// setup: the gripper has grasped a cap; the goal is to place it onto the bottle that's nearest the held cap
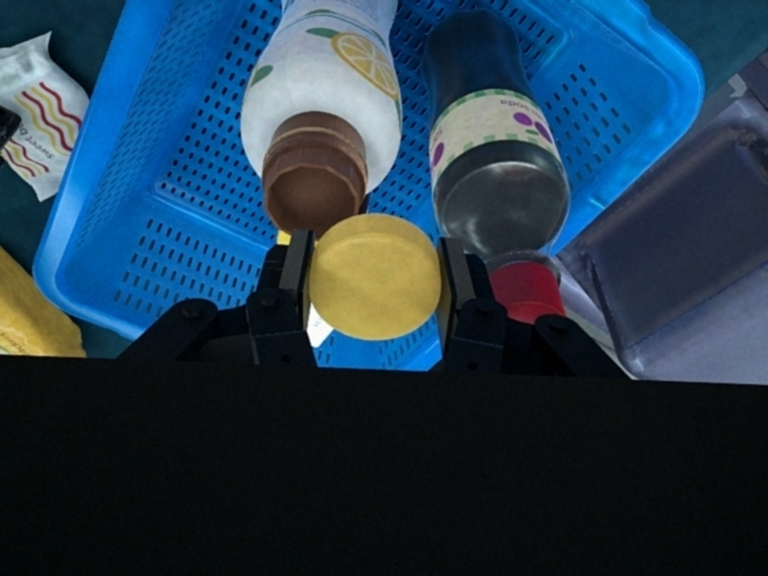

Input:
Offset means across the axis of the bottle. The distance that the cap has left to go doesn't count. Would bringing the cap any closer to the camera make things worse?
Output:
Yes
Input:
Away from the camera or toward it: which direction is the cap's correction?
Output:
Away from the camera.
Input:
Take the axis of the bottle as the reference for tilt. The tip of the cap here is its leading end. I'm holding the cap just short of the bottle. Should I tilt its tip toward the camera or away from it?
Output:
Toward the camera.
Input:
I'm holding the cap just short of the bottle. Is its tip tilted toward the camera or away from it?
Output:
Away from the camera.
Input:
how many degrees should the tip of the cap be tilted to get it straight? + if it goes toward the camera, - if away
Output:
+7°
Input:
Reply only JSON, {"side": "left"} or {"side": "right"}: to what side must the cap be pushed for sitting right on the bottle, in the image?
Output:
{"side": "left"}
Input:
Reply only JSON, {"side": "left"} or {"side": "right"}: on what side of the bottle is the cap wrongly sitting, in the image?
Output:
{"side": "right"}
